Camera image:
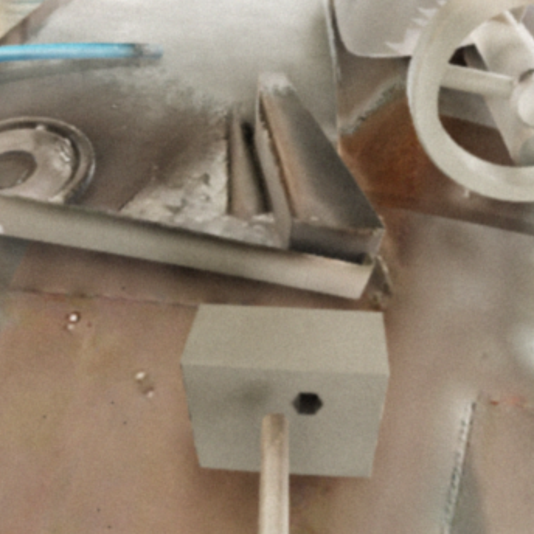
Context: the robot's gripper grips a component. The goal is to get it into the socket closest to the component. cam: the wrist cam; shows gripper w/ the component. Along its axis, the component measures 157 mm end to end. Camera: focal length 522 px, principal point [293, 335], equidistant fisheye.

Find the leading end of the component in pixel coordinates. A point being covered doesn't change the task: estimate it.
[275, 419]
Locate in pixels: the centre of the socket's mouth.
[307, 403]
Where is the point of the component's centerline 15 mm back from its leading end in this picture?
[274, 484]
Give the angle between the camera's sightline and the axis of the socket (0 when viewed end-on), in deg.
46°
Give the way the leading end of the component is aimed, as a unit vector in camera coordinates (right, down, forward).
[0.00, -0.75, 0.66]
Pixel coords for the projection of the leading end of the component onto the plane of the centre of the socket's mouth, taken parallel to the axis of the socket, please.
[279, 391]
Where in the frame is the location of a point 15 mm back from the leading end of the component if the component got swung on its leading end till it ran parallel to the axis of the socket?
[268, 477]
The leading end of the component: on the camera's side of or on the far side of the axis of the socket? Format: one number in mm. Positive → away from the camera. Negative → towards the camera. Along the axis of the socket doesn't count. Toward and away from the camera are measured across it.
-3.2
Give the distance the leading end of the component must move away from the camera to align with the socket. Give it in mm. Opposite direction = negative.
3.2
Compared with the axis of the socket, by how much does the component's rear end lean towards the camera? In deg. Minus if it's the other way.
-11
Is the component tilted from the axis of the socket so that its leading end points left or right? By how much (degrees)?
Left, 5°
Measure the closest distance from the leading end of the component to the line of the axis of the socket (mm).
7.3 mm
